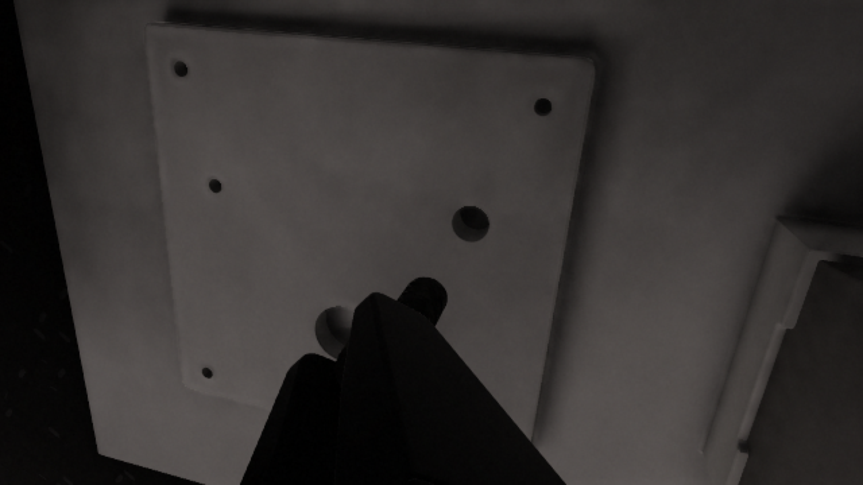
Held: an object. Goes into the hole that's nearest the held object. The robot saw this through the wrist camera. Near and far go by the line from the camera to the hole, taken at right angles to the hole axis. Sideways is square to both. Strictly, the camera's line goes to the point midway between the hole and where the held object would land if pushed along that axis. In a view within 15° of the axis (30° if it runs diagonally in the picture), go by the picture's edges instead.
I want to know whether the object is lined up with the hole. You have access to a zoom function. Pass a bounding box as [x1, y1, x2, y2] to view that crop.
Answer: [360, 180, 540, 360]
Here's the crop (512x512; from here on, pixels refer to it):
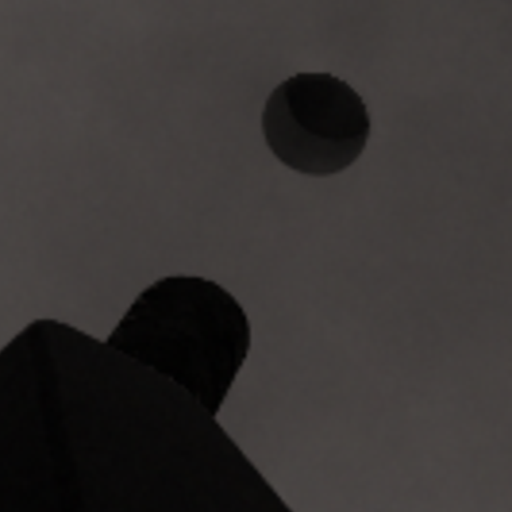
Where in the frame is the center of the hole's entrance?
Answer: (315, 124)
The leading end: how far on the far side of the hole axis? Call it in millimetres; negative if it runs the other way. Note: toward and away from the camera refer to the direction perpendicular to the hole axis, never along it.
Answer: 4
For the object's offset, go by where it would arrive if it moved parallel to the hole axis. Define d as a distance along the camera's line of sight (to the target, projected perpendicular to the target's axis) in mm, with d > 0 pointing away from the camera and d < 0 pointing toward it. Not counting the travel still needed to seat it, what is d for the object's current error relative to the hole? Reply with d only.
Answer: 4
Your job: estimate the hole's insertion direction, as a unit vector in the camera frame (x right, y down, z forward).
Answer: [0.25, -0.34, 0.91]
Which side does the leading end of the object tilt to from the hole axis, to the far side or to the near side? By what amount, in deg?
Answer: 0°
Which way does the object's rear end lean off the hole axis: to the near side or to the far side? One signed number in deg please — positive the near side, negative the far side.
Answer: 0
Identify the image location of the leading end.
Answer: (190, 328)
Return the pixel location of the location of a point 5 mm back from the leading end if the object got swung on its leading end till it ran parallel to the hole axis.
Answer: (170, 362)
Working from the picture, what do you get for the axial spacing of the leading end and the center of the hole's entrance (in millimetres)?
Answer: 33
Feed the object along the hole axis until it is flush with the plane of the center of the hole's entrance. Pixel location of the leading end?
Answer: (290, 166)
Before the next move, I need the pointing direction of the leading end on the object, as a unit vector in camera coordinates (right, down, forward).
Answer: [0.25, -0.33, 0.91]
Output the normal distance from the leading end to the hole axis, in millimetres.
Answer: 4
